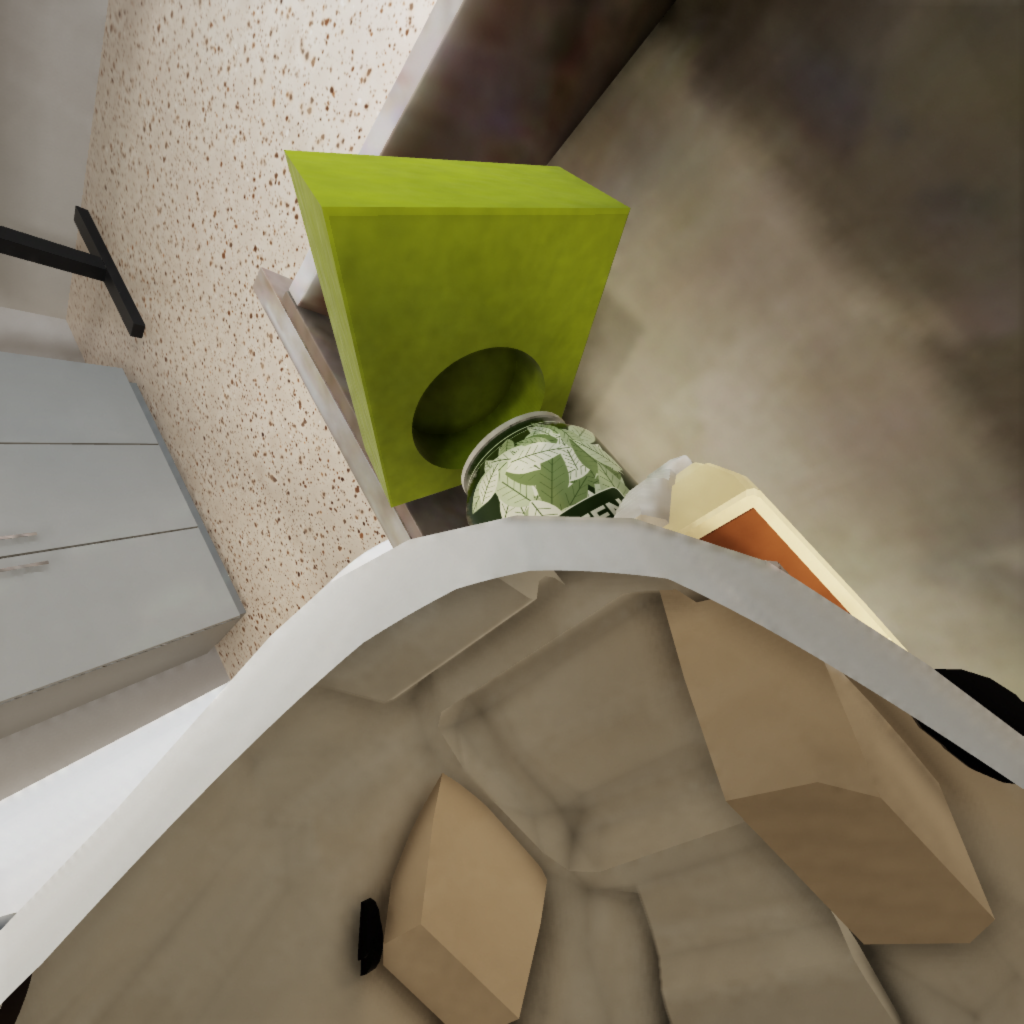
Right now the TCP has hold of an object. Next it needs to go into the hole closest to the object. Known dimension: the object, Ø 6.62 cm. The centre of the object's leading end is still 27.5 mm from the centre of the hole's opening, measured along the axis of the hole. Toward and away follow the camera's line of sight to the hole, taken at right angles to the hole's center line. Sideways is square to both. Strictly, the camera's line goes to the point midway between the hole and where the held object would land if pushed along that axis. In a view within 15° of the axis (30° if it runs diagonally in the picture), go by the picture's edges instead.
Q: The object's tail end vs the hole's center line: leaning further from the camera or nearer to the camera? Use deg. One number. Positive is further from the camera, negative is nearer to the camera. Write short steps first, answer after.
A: Leading end at x=514, y=458
30 mm back along its center line: x=550, y=508
If it were straight, that would be at x=549, y=507
The difference has a component of 0.7 px further from the camera
At about 0.95 px/mm, that's 0.7 / 0.95 = 0.7 mm
Its tail end leans asin(0.7 / 30) = 1° that way, so its leading end points nearer to the camera
Final answer: 1
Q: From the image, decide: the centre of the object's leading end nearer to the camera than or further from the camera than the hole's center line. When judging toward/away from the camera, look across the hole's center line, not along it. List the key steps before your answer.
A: Leading end at x=514, y=458, hole at x=482, y=416
Gap along the axis ≈ 27.5 mm
Pushed straight in, it lands at x=487, y=420
Its miss has a component of 5.8 px further from the camera
Scale that way ≈ 1.39 px/mm
Offset = 5.8 / 1.39 = 4.2 mm
Final answer: Further
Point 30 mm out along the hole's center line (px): x=513, y=459
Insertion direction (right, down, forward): [-0.49, -0.75, 0.44]
